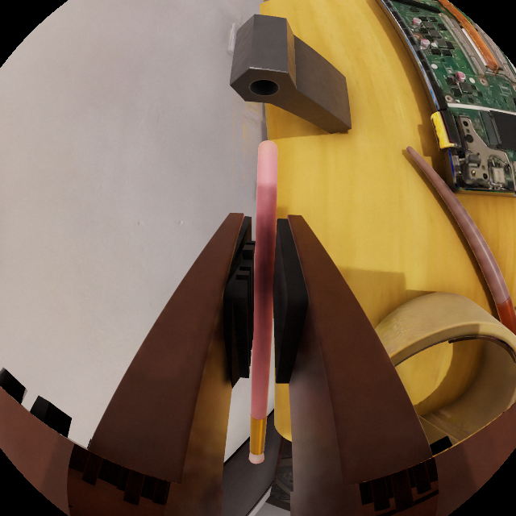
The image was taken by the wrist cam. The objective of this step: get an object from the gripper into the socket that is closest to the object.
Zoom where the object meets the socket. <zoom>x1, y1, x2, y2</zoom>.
<zoom>190, 40, 370, 220</zoom>
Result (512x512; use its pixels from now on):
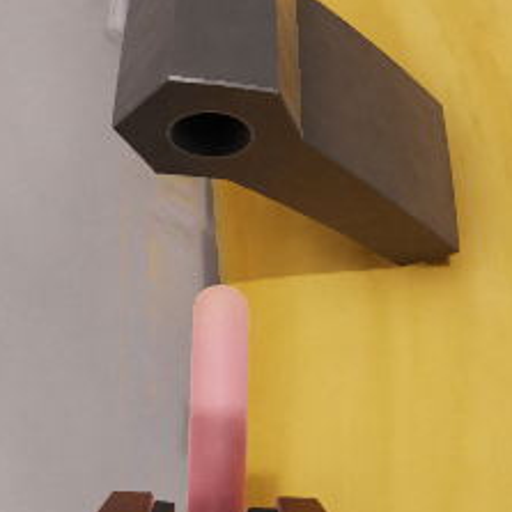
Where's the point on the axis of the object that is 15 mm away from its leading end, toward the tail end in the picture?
[219, 402]
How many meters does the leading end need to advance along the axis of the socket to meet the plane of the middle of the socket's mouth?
0.0274 m
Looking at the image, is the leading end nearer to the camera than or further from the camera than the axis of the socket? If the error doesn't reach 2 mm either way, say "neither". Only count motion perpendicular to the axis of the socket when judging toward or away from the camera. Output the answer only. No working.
Nearer
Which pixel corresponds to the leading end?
[221, 289]
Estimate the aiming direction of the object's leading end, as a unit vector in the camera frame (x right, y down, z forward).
[0.03, -0.99, -0.11]
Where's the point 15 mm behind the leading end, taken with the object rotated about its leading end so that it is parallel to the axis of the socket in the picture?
[217, 403]
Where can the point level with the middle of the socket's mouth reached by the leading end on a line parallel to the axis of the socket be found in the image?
[226, 122]
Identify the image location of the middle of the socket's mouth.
[210, 135]
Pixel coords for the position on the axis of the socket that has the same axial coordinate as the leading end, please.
[203, 299]
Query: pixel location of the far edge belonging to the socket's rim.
[210, 157]
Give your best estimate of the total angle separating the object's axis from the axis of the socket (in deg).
1
